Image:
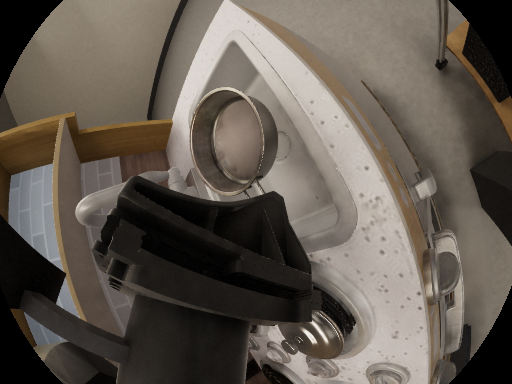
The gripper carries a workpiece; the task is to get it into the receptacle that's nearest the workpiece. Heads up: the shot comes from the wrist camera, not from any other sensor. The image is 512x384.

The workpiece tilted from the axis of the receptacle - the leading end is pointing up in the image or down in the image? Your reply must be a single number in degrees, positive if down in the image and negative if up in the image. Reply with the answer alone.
-1

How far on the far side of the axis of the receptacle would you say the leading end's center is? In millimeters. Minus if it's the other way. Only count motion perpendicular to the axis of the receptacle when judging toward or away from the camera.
-26.6

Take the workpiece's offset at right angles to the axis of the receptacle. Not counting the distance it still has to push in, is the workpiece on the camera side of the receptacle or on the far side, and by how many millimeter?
On the camera side, 26.6 mm.

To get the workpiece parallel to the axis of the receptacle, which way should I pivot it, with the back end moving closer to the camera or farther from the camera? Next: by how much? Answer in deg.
10 degrees farther
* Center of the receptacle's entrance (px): (234, 147)
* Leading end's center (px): (241, 140)
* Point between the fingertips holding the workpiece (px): (267, 200)
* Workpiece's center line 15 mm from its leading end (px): (230, 141)
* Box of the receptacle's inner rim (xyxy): [189, 36, 344, 256]
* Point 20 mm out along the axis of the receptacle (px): (218, 148)
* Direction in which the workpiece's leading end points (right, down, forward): [0.62, -0.24, 0.75]
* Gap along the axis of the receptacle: 9.3 mm
